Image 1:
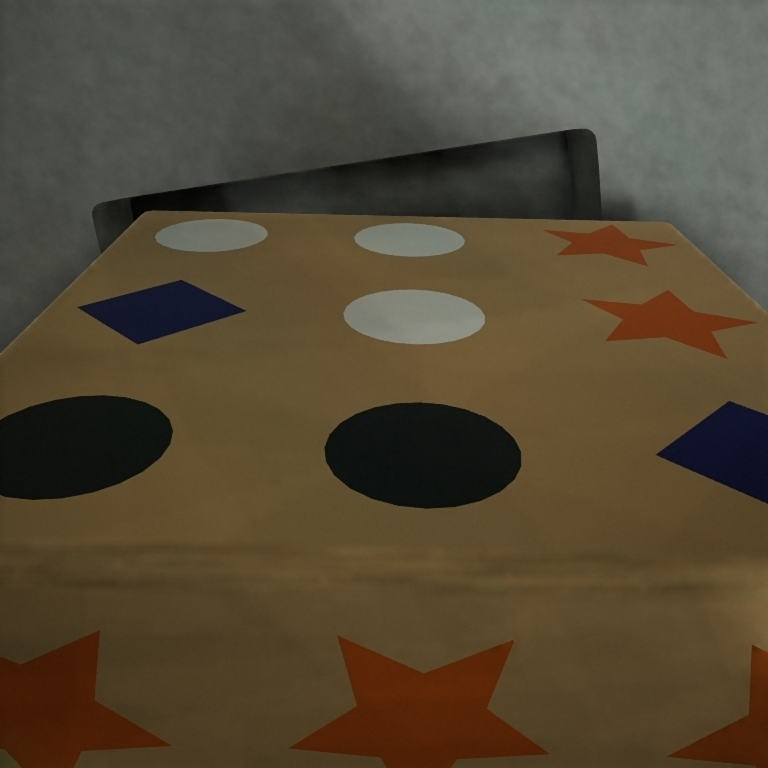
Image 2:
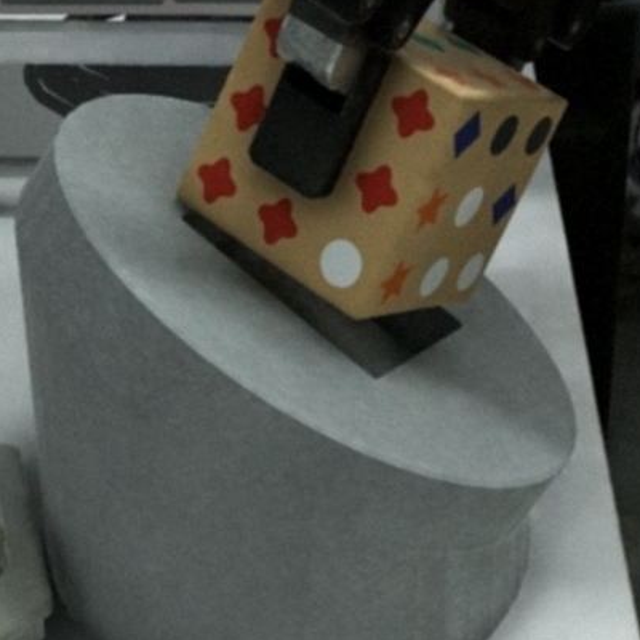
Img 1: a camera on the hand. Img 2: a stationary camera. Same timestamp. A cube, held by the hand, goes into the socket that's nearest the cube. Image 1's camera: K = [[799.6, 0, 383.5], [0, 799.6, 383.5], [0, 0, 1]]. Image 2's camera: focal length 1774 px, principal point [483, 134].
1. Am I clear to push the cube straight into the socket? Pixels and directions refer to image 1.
Not yet. Swing the cube's rear end 9° to the near side, pivoting on its leading end. Twist it 10° counterclockwise, as seen from its rear end. Move the cube 0.0027 m left and 0.0030 m to the near side. Then push it straight in.
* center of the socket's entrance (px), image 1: [377, 404]
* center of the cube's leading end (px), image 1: [399, 440]
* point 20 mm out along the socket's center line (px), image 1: [376, 468]
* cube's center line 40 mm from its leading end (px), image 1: [403, 701]
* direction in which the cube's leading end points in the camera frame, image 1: [0.01, -0.46, 0.89]
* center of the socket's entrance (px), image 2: [329, 273]
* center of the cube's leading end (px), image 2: [326, 251]
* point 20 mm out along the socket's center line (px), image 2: [371, 210]
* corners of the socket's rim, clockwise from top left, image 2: [178, 216], [289, 183], [464, 325], [375, 380]
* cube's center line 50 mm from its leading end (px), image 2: [412, 70]
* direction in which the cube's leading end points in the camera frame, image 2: [-0.43, 0.88, 0.21]
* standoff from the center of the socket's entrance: 0.0051 m
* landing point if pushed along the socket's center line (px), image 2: [315, 267]
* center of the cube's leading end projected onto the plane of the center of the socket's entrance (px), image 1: [398, 425]
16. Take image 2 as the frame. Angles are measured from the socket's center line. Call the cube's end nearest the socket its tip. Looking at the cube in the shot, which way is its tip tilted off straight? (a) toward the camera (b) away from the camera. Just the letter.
a
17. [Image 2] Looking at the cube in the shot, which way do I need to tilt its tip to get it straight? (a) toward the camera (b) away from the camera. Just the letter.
b
